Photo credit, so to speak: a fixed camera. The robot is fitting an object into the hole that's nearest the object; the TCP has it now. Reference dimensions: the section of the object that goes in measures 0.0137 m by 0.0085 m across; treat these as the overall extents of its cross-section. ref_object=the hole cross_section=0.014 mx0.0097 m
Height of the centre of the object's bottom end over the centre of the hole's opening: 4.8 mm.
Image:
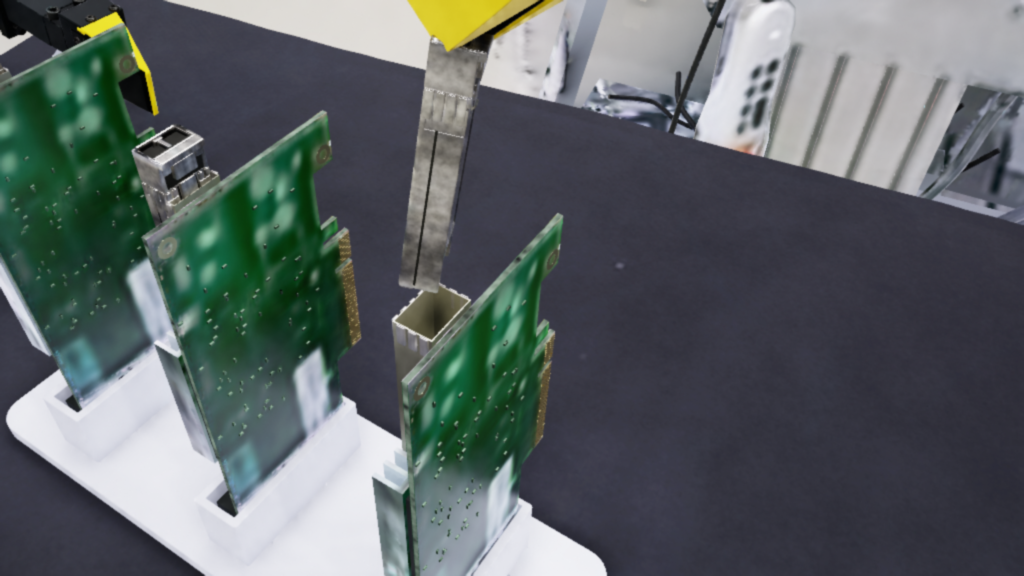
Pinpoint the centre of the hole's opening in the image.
(432,310)
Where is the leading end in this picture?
(423,271)
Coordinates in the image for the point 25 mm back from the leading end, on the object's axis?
(438,177)
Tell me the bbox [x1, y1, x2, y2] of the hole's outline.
[393, 282, 469, 340]
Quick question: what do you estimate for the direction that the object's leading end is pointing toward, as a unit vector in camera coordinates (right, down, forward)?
[-0.18, 0.73, 0.66]
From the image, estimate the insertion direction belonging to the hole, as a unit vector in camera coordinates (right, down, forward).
[-0.04, 0.70, 0.71]
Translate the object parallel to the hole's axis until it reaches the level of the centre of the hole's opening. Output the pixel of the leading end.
(424,287)
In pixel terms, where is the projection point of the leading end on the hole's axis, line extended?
(431,295)
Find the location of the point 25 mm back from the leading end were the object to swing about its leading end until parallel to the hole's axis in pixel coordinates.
(420,180)
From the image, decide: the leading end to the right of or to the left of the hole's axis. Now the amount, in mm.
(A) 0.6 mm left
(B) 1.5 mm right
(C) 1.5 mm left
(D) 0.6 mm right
C
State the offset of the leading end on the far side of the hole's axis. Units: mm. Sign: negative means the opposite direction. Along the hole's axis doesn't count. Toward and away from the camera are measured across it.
+7.1
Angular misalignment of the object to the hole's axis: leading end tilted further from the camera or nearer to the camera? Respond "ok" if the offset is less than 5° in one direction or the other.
ok
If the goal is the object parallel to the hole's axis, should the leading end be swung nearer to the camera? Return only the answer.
no
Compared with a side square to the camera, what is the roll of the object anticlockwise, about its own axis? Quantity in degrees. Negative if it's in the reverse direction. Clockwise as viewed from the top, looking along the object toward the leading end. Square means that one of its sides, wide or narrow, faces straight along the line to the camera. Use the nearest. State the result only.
-6
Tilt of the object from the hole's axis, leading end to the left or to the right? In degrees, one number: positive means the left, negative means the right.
+8
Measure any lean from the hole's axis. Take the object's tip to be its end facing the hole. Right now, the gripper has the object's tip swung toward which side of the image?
Left
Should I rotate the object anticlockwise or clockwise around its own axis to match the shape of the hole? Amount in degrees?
clockwise, 24°
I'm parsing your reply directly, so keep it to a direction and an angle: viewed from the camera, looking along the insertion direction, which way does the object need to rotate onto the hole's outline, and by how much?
clockwise 24°
